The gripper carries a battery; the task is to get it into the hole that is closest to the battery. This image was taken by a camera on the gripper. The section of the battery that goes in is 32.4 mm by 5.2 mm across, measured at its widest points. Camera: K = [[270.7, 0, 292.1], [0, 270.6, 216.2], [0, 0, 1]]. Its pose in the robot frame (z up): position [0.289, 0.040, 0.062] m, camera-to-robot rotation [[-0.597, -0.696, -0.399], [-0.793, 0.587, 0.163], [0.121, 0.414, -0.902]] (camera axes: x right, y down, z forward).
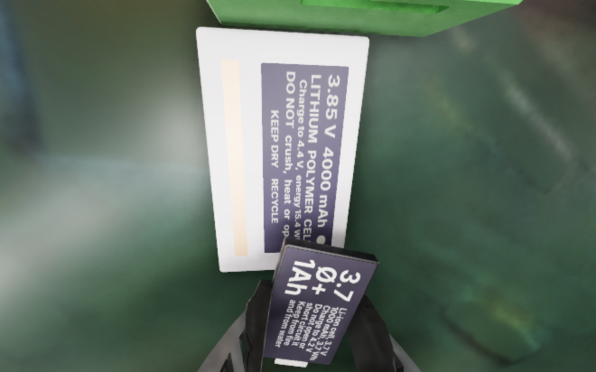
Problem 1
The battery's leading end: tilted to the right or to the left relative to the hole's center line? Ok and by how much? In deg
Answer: 13° right
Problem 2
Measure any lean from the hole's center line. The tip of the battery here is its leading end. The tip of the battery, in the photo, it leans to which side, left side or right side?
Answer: right
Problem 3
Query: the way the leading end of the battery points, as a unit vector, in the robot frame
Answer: [0.62, -0.79, 0.03]
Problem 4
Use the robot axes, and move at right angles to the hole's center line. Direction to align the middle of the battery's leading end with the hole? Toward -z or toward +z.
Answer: +z
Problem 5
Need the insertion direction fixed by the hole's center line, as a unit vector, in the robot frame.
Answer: [0.78, -0.63, 0.00]
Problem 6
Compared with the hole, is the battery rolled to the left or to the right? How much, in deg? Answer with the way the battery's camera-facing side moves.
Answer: 2° left
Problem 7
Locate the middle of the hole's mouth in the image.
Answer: [374, 5]
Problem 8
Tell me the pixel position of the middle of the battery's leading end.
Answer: [333, 249]
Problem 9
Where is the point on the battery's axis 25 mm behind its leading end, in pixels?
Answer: [311, 306]
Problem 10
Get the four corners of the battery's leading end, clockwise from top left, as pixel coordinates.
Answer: [284, 235], [375, 253], [381, 262], [285, 243]
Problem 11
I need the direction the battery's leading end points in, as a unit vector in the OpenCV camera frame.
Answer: [0.26, -0.88, -0.40]
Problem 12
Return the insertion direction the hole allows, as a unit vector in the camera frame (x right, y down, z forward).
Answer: [0.03, -0.91, -0.41]
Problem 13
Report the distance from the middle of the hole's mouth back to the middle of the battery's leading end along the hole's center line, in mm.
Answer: 64
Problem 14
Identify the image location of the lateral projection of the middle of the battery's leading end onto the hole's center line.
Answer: [343, 250]
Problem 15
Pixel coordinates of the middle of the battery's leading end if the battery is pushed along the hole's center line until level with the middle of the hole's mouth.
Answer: [359, 5]
